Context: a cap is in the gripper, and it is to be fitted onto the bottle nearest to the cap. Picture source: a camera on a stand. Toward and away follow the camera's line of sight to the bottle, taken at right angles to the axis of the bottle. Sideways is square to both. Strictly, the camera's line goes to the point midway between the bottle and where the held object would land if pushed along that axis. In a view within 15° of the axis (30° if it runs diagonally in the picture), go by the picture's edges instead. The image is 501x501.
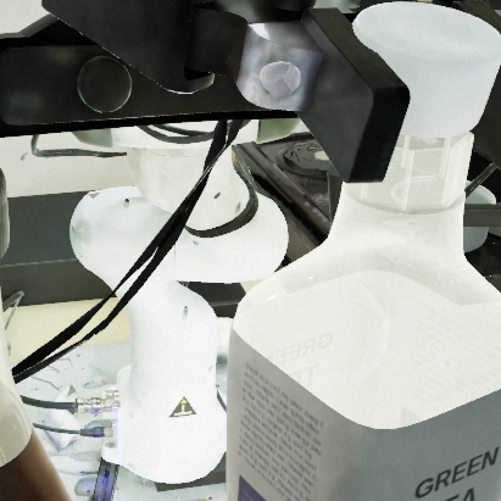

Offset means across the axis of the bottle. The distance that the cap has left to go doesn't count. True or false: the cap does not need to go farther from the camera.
True
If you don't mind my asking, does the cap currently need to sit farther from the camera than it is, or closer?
closer
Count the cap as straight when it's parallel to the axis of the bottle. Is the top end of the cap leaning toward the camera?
Yes
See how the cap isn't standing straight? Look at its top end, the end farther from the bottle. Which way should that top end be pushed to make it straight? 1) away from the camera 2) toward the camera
1
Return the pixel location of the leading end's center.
(407, 102)
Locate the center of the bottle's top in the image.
(411, 131)
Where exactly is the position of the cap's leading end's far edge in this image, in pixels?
(412, 73)
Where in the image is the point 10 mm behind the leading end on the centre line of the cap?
(419, 59)
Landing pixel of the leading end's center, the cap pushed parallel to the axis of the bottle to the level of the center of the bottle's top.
(403, 126)
